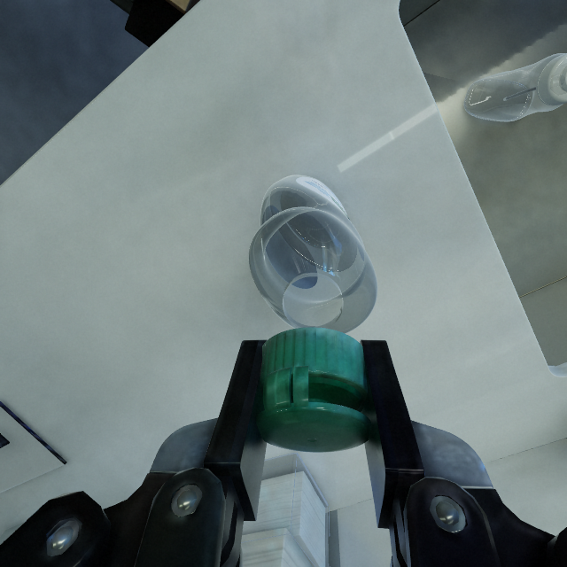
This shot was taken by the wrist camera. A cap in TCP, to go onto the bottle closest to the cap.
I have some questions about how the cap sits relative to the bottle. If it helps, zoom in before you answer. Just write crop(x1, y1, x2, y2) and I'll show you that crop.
crop(210, 240, 450, 480)
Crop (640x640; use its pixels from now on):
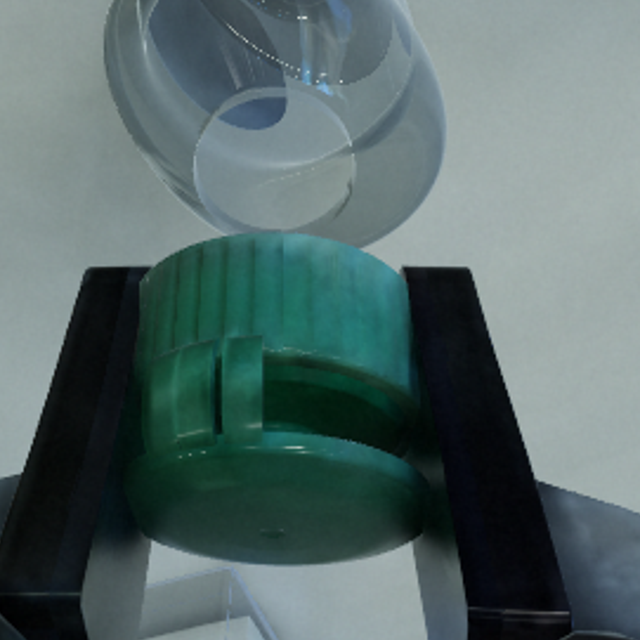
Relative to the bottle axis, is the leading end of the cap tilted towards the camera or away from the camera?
towards
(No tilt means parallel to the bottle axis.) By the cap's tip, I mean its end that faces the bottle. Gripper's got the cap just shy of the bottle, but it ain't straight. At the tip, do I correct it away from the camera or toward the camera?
Away
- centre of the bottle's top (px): [273, 160]
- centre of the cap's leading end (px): [272, 314]
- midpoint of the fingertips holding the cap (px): [273, 330]
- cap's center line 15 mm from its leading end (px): [272, 454]
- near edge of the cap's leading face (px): [275, 230]
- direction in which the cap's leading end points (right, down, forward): [0.06, -0.72, 0.69]
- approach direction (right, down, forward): [0.09, -0.37, 0.92]
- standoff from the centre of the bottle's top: 38.8 mm
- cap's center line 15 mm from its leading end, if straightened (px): [270, 411]
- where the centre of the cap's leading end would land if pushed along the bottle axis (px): [275, 160]
